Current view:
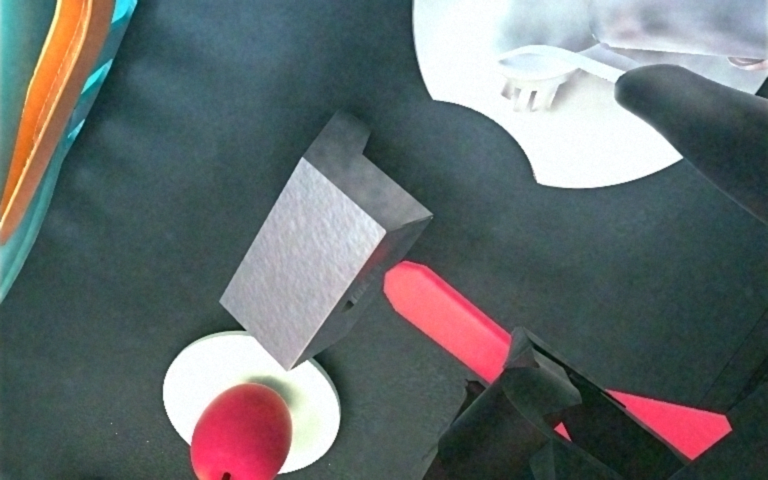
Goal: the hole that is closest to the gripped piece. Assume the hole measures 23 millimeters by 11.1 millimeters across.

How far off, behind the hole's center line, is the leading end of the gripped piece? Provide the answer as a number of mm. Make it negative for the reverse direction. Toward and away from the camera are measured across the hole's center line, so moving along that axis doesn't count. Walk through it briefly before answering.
Leading end at (390, 270), hole at (362, 287)
Gap along the axis ≈ 3.9 mm
Pushed straight in, it lands at (382, 262)
Its miss has a component of 2.2 px toward the viewer
Scale that way ≈ 0.67 px/mm
Offset = 2.2 / 0.67 = 3.3 mm
Answer: -3.3

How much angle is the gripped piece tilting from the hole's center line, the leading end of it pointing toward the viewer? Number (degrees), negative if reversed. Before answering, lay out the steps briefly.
If it were straight, the gripped piece would be seen about 78° from end-on
It's seen about 75° from end-on
Its back end leans 78 - 75 = 3° toward the viewer, so its leading end points away from the viewer
Answer: -3

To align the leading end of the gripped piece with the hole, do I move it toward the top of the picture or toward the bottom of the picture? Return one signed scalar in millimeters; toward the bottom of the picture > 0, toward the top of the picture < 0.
10.7

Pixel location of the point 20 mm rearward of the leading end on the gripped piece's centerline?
(436, 310)

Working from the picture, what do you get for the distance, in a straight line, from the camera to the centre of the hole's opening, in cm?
18.3 cm

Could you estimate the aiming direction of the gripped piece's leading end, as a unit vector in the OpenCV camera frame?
[-0.73, -0.62, 0.30]

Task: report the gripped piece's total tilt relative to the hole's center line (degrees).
3
